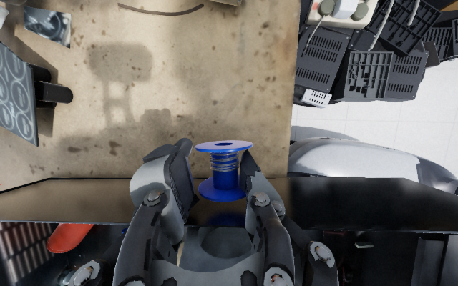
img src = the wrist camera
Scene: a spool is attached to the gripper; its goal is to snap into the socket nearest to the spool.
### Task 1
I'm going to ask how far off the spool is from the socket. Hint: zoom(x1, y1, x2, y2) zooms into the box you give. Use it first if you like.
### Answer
zoom(130, 76, 340, 286)
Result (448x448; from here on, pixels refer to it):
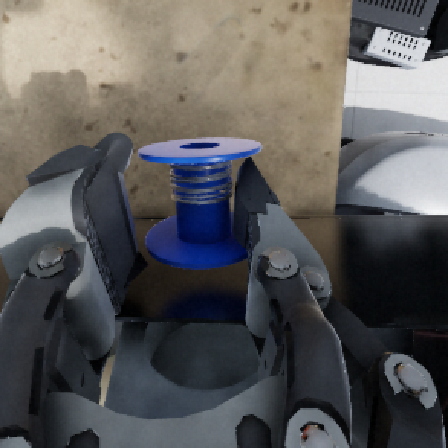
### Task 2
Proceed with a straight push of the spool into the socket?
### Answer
No. Move the spool 9.1 mm to the near side. Then slide it straight in.
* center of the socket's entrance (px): x=209, y=327
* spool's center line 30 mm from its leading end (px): x=201, y=165
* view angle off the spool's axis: 64°
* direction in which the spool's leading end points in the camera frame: [0.05, 0.99, 0.15]
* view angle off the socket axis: 50°
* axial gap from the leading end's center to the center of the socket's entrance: 34.1 mm
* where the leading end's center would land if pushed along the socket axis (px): x=208, y=311
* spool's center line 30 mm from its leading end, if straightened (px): x=201, y=165
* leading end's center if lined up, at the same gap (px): x=205, y=246
